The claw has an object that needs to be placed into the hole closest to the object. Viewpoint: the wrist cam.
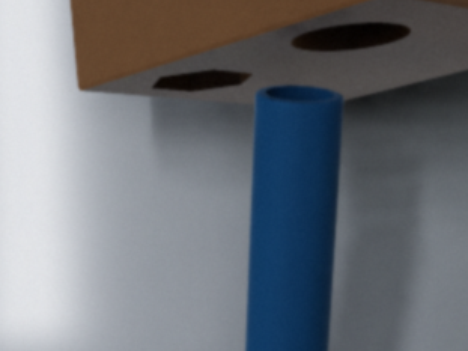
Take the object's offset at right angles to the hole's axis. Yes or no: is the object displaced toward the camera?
Yes
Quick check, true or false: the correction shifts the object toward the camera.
False
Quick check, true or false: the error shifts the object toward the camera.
True
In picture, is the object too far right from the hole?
No
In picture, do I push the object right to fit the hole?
Yes
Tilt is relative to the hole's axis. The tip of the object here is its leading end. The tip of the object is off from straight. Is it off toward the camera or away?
toward
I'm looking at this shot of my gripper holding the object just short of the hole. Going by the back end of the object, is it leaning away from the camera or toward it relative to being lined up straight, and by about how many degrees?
Away from the camera, 21.7°
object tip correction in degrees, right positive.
-8.6
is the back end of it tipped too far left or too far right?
left
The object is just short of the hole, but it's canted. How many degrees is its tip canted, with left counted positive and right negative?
-8.6°
